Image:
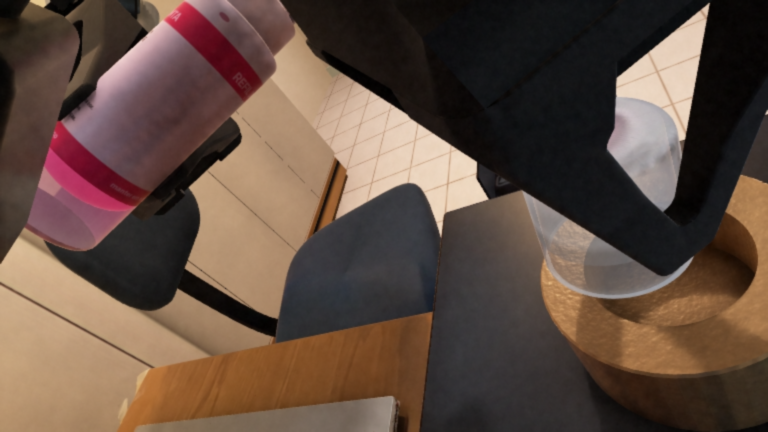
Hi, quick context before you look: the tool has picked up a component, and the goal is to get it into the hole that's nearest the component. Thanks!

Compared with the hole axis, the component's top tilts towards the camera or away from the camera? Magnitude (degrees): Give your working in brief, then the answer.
If it were straight, the component would be seen about 40° from end-on
It's seen about 43° from end-on
Its top leans 43 - 40 = 3° away from the camera, so its lower end points towards the camera
Answer: away, 3 deg
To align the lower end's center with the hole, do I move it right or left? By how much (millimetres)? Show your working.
Lower end at (614, 244), hole at (662, 258)
Gap along the axis ≈ 10.0 mm
Pushed straight in, it lands at (625, 266)
Its miss has a component of 37.3 px left
Scale that way ≈ 4.18 px/mm
Offset = 37.3 / 4.18 = 8.9 mm
Answer: right, 8.9 mm
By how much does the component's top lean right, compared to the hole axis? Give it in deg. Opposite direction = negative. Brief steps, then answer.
Lower end at (614, 244)
10 mm back along its center line: (608, 216)
If it were straight, that would be at (603, 219)
The difference has a component of 5.2 px right
At about 4.41 px/mm, that's 5.2 / 4.41 = 1.2 mm
Its top leans asin(1.2 / 10) = 7° that way, so its lower end points left
Answer: +7
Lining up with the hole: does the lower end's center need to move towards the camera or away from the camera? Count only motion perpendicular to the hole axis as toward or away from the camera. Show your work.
Lower end at (614, 244), hole at (662, 258)
Gap along the axis ≈ 10.0 mm
Pushed straight in, it lands at (625, 266)
Its miss has a component of 3.1 px away from the camera
Scale that way ≈ 3.12 px/mm
Offset = 3.1 / 3.12 = 1.0 mm
Answer: towards
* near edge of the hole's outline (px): (692, 323)
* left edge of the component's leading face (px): (545, 260)
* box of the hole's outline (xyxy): [583, 201, 757, 325]
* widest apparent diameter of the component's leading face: 152 px
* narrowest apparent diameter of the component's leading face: 102 px
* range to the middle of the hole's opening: 14.4 cm
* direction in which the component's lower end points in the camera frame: [0.44, 0.70, 0.56]
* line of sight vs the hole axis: 37 deg
